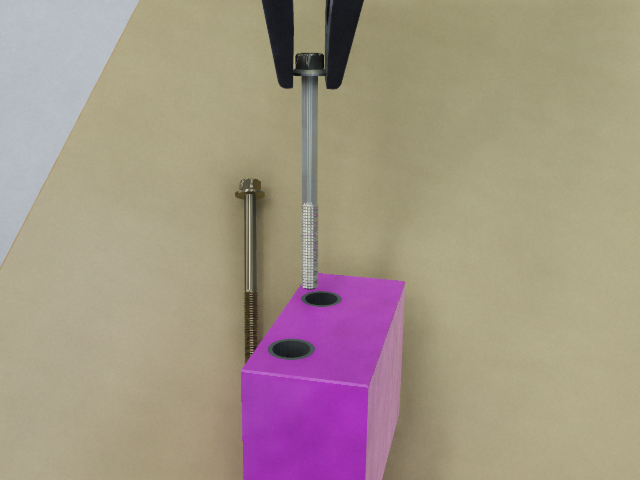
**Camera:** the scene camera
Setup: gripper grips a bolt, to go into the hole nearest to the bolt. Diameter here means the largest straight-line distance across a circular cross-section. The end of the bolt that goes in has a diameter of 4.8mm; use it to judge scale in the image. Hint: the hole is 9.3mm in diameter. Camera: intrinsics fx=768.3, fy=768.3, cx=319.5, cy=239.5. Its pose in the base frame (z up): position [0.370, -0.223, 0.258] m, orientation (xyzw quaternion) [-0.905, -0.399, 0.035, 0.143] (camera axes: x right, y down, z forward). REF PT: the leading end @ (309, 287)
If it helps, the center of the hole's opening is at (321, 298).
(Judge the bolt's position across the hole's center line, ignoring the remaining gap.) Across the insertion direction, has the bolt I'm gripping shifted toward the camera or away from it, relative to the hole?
It has shifted toward the camera.

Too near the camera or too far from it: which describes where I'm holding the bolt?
Too near the camera.

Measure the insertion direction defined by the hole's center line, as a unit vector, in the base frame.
[0.61, -0.54, -0.57]

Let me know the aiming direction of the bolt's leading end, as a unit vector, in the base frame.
[0.63, -0.55, -0.56]

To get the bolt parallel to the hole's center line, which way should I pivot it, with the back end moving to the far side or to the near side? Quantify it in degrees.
Near side, 1 degree

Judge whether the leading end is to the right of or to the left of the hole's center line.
Left

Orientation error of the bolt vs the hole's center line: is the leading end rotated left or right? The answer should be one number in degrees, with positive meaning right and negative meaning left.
0

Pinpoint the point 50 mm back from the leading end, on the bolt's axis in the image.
(309, 107)

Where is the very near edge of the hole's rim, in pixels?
(321, 305)

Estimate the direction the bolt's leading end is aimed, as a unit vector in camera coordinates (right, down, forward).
[0.00, 0.96, 0.30]

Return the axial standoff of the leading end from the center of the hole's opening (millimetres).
3.9 mm

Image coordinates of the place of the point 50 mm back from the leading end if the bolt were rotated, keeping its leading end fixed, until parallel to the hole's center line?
(310, 108)

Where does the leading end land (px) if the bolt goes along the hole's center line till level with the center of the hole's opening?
(309, 300)
